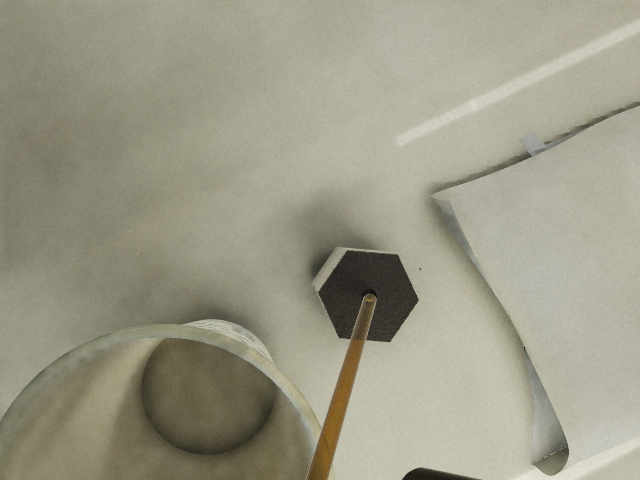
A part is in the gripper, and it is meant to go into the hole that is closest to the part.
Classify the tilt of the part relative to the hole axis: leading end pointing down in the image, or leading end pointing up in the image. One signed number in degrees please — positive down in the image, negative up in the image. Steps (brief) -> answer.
Leading end at x=370, y=298
50 mm back along its center line: x=348, y=371
If it were straight, that would be at x=395, y=317
The difference has a component of 55.5 px down in the image
At about 3.5 px/mm, that's 55.5 / 3.5 = 15.9 mm
Its rear end leans asin(15.9 / 50) = 19° that way, so its leading end points up in the image
Answer: -19

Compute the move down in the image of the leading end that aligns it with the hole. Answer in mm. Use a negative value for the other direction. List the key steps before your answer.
Leading end at x=370, y=298, hole at x=368, y=296
Gap along the axis ≈ 3.9 mm
Pushed straight in, it lands at x=368, y=297
Its miss has a component of 1.1 px down in the image
Scale that way ≈ 2.71 px/mm
Offset = 1.1 / 2.71 = 0.4 mm
Answer: -0.4
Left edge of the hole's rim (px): x=360, y=296
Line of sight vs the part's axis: 26°
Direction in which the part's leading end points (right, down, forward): [0.20, -0.33, 0.92]
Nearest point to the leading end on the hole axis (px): x=370, y=297
